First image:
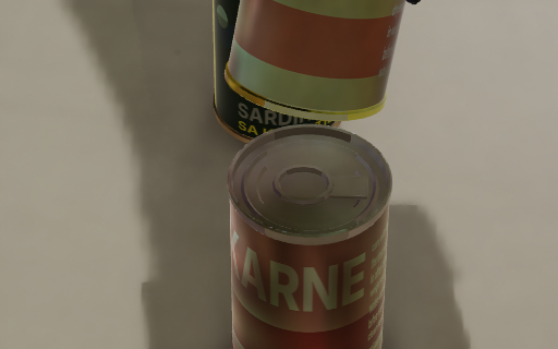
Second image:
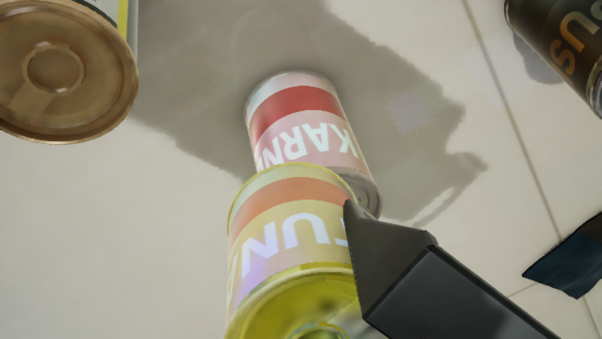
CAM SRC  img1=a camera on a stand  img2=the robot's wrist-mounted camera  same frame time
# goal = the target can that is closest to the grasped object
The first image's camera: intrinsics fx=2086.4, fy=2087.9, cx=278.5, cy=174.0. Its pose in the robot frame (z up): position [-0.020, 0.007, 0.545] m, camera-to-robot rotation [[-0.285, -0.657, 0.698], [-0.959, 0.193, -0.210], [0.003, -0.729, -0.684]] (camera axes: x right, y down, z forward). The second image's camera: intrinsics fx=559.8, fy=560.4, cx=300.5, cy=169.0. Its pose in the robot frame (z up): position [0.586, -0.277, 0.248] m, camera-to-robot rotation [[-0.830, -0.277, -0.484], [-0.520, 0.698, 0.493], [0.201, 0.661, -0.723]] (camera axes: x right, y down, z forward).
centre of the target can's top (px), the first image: [309, 178]
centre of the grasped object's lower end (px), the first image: [304, 87]
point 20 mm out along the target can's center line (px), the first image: [310, 132]
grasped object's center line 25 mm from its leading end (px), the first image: [318, 16]
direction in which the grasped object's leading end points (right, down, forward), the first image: [-0.17, 0.90, 0.40]
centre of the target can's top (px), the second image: [325, 216]
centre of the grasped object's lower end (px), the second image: [294, 223]
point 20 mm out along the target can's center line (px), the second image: [336, 250]
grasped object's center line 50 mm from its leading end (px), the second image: [308, 295]
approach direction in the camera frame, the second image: [-0.20, -0.66, 0.72]
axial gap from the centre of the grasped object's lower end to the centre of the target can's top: 17.2 mm
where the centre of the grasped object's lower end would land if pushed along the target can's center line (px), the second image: [286, 194]
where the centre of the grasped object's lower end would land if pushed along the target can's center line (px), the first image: [304, 127]

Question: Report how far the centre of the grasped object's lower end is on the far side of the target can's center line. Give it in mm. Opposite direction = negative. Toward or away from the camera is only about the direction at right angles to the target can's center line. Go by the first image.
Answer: 24.8

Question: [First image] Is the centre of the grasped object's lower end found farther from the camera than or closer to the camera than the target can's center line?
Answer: farther

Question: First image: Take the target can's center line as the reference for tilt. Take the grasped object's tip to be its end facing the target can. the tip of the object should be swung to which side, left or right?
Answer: right

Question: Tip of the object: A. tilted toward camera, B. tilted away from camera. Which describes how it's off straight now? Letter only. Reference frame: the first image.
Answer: A

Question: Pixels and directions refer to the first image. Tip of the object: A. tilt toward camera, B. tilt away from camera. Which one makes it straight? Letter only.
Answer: B

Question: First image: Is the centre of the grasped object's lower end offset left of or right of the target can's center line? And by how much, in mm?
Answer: left, 2.1 mm

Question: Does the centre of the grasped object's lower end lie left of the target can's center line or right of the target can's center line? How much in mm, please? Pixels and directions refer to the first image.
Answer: left, 2.1 mm
